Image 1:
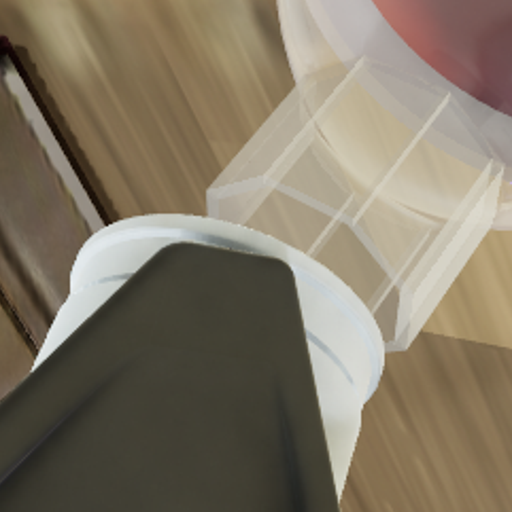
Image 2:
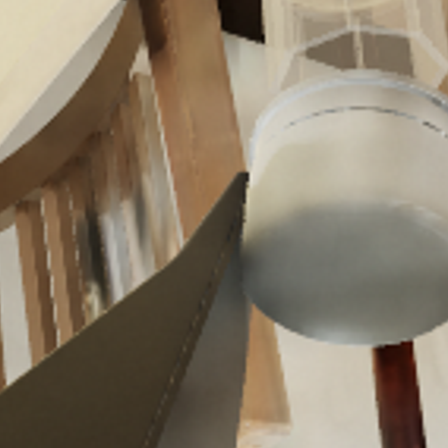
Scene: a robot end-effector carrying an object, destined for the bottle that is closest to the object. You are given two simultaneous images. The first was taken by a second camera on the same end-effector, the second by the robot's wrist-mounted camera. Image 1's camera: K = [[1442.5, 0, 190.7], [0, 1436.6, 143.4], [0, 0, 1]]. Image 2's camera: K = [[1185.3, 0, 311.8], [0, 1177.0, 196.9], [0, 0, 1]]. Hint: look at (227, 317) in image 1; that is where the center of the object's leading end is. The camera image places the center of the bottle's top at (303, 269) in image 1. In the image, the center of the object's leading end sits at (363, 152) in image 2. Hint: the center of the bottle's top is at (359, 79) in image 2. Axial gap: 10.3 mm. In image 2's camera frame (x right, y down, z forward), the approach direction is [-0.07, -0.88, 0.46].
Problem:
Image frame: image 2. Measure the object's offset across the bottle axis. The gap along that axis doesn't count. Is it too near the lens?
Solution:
No
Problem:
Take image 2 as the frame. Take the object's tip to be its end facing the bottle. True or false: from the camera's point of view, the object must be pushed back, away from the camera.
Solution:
False
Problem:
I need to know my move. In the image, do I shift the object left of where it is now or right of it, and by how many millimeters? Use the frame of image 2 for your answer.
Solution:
Right of it, 0.7 mm
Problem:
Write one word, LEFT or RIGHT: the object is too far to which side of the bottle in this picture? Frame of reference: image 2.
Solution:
LEFT
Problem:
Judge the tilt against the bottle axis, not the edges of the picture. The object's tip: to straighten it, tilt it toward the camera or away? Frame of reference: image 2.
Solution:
Toward, by 15°.
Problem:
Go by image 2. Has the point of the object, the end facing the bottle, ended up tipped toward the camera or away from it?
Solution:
Away from it
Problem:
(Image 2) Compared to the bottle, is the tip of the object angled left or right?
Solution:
Right.
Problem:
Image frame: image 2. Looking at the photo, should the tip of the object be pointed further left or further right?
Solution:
It should be pointed further left.
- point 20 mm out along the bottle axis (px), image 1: (193, 410)
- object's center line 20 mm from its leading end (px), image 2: (359, 262)
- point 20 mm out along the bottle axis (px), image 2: (373, 202)
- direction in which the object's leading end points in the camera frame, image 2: [0.05, -0.74, 0.67]
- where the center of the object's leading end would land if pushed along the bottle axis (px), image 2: (356, 91)
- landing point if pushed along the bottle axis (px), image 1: (283, 248)
